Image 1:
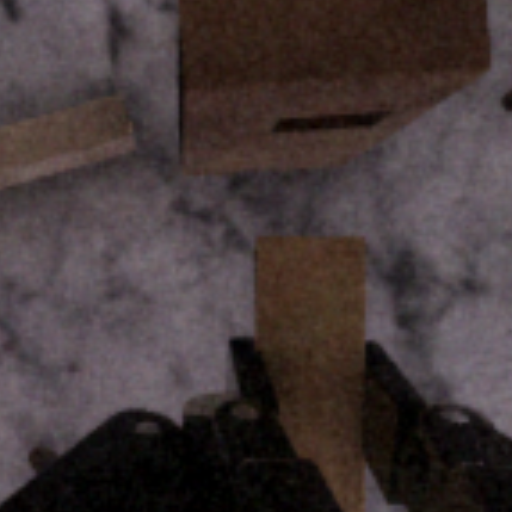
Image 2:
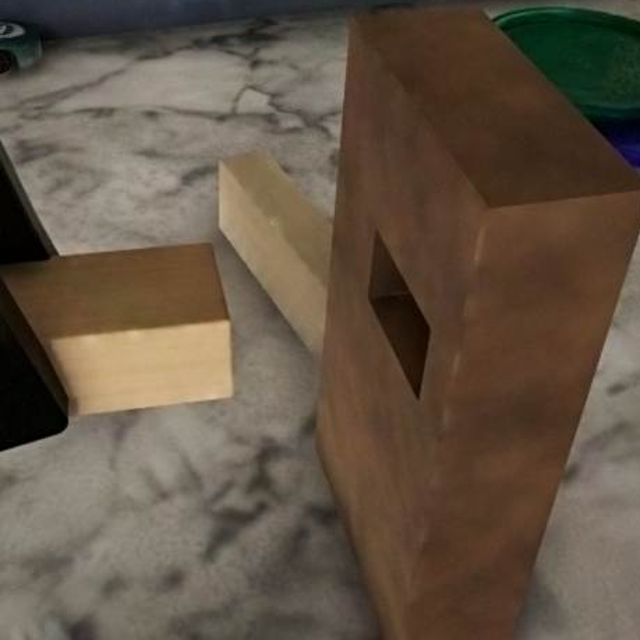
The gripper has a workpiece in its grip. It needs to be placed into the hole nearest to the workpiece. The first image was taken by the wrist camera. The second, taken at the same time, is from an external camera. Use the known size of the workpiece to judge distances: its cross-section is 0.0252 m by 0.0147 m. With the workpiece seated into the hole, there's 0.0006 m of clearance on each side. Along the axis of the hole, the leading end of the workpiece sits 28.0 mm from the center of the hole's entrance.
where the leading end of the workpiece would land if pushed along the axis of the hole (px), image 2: (382, 293)
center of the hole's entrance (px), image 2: (396, 312)
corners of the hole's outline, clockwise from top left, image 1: (279, 118), (393, 111), (373, 126), (270, 133)

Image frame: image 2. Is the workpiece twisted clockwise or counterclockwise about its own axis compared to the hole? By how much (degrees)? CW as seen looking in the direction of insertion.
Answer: counterclockwise, 9 degrees

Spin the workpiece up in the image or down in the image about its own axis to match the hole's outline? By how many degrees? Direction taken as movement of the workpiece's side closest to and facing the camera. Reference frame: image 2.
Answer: down, 9 degrees

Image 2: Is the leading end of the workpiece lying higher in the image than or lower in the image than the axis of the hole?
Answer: higher

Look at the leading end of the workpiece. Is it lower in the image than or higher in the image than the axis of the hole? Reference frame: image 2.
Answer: higher
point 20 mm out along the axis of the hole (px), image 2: (279, 329)

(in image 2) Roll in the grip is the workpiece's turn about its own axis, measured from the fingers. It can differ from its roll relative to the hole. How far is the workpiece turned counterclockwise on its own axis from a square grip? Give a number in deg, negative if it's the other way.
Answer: 10
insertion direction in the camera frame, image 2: [0.96, -0.12, 0.25]
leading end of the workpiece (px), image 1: (308, 237)
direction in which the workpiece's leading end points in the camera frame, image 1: [0.02, -1.00, 0.04]
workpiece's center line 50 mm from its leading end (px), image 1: (307, 443)

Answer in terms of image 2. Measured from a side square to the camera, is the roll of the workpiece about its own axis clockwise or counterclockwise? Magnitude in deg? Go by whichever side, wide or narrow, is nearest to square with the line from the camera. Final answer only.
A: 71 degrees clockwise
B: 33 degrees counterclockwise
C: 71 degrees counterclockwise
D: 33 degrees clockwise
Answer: D
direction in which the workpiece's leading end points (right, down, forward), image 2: [0.98, -0.09, 0.18]
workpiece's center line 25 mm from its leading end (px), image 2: (67, 332)
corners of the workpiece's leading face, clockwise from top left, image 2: (212, 240), (231, 320), (234, 398), (215, 312)
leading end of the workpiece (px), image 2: (222, 316)
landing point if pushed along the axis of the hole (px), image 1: (300, 126)

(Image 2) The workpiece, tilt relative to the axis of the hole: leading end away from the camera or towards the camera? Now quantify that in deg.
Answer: towards, 4 degrees

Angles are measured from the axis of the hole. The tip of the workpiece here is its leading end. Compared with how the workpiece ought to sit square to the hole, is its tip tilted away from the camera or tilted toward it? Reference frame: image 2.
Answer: Toward it
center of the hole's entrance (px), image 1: (328, 123)

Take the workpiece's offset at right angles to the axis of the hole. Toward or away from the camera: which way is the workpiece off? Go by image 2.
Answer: Away from the camera

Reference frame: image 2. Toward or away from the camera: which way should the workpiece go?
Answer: Toward the camera
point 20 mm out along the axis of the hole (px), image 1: (334, 203)

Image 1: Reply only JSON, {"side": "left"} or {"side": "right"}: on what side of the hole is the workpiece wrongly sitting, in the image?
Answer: {"side": "left"}

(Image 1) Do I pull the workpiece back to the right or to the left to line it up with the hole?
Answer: right

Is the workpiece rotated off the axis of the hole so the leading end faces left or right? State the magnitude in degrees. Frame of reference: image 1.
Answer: right, 4 degrees

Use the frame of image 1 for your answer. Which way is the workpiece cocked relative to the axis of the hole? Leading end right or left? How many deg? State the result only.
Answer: right, 4 degrees
